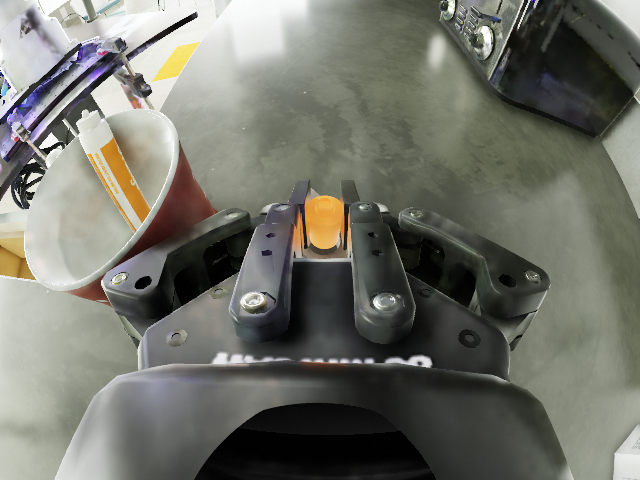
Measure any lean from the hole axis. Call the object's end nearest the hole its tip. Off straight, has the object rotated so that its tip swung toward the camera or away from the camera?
Toward the camera

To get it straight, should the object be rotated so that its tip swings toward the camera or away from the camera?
Away from the camera

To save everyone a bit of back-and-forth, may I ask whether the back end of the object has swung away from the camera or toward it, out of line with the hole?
Away
